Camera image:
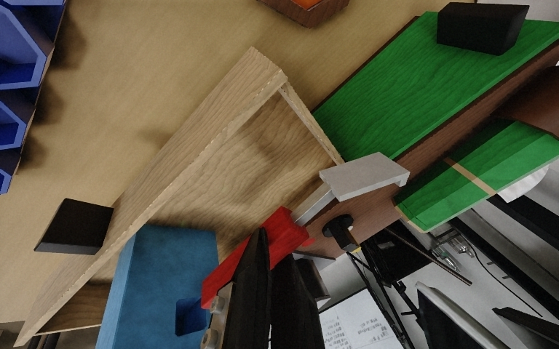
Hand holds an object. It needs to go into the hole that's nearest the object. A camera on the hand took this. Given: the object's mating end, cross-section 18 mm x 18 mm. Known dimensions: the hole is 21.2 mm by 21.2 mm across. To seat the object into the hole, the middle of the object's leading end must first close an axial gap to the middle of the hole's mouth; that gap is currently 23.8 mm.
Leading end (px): (212, 295)
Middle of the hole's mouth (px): (191, 314)
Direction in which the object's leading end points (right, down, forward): [-0.67, 0.69, 0.26]
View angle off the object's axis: 40°
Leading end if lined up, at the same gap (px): (208, 299)
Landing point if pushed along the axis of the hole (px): (196, 309)
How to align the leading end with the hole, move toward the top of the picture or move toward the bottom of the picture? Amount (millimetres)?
Down, 3.5 mm
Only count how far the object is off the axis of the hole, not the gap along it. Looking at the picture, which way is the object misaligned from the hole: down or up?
Up
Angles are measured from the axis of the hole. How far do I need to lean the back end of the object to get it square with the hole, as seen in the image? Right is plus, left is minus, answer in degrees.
-3°
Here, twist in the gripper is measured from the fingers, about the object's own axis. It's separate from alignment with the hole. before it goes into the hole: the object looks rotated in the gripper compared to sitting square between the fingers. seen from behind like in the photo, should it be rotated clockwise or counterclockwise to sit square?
clockwise
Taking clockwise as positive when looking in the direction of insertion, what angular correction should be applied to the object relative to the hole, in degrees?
-9°
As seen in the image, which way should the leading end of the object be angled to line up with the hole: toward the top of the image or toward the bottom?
top
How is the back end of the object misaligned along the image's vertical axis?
Tilted up
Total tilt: 6°
